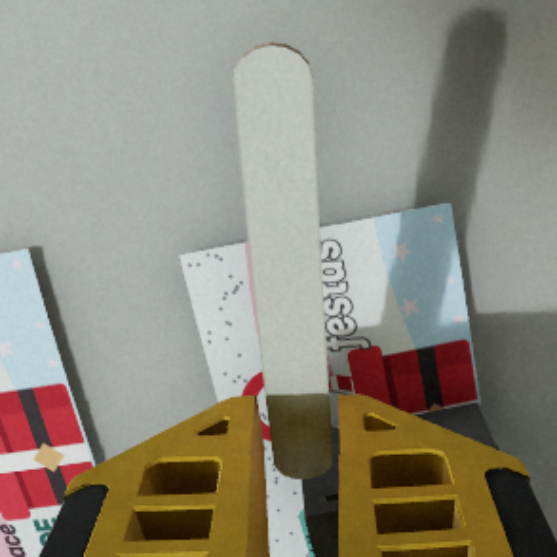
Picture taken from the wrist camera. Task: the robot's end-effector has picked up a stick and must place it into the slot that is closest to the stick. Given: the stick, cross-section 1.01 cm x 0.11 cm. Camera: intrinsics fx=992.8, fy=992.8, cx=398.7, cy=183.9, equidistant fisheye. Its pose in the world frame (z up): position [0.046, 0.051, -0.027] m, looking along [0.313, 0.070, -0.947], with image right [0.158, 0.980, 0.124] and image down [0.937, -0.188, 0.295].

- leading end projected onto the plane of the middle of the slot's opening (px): (311, 501)
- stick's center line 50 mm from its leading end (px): (284, 246)
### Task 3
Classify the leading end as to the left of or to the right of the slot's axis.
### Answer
left
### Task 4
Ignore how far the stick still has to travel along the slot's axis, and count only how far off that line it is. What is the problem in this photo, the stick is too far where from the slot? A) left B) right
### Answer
A
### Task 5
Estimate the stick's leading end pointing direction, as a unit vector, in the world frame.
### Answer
[0.95, -0.12, -0.27]
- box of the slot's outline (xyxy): [324, 483, 386, 502]
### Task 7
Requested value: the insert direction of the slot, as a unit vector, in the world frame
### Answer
[1.00, 0.00, 0.00]
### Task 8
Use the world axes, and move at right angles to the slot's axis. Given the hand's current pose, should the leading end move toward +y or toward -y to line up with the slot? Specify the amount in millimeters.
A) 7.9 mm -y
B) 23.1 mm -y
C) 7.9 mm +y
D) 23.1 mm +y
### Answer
C
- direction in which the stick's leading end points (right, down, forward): [0.00, 0.84, 0.55]
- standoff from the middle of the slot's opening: 5.4 mm
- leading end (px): (305, 477)
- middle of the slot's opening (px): (355, 493)
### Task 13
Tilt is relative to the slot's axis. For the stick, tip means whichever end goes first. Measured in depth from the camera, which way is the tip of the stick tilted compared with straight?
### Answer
Away from the camera
